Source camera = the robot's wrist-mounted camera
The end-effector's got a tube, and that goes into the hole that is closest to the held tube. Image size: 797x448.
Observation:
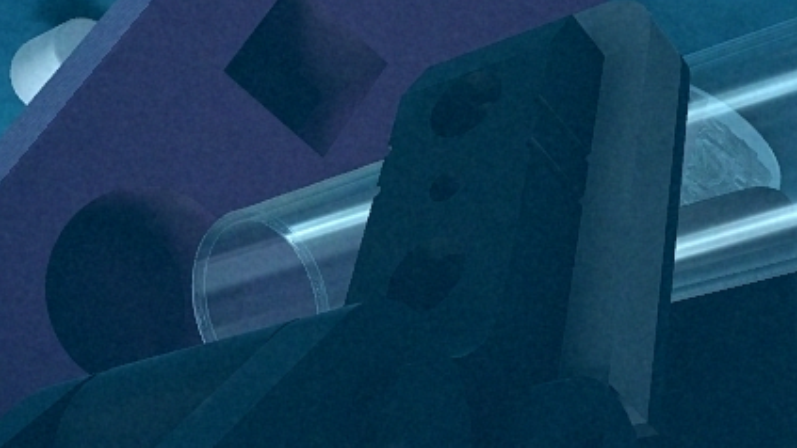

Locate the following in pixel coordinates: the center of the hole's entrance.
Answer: (148,287)
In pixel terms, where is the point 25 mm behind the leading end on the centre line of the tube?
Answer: (454,246)
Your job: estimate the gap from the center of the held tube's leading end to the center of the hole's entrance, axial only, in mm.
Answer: 28.8
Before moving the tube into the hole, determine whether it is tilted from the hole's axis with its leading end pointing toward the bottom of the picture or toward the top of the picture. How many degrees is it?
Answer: 1.0° down
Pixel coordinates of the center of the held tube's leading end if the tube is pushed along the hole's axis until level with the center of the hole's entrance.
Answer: (157,329)
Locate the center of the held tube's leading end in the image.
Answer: (259,304)
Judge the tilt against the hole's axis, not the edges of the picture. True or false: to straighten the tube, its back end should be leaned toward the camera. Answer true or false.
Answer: true
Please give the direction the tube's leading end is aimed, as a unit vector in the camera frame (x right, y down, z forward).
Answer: [-0.81, 0.29, 0.50]
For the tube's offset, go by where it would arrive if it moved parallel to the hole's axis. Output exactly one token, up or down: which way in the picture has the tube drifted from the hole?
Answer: down
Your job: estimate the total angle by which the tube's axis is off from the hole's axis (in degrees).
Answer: 23.9
